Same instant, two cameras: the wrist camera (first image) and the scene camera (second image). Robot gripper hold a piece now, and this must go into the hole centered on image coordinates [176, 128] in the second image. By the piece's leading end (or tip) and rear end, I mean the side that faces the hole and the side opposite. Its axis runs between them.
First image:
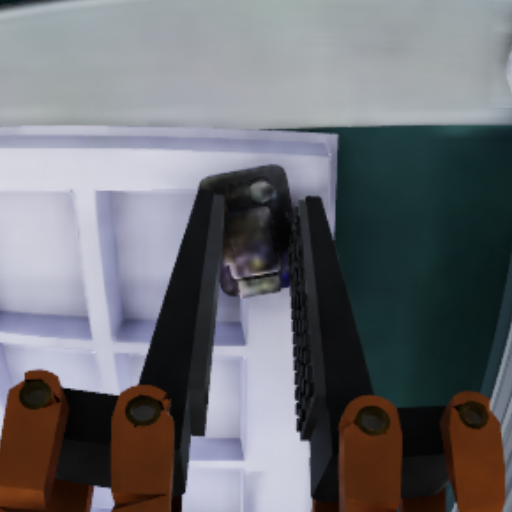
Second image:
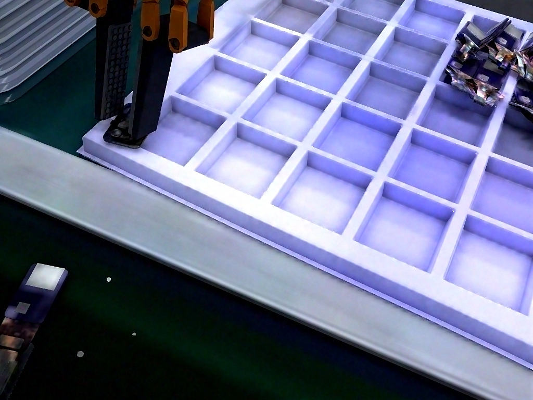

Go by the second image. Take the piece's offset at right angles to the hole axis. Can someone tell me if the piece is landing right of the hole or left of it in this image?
It's landing left of it.
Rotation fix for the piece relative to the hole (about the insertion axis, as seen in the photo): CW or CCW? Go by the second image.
CW
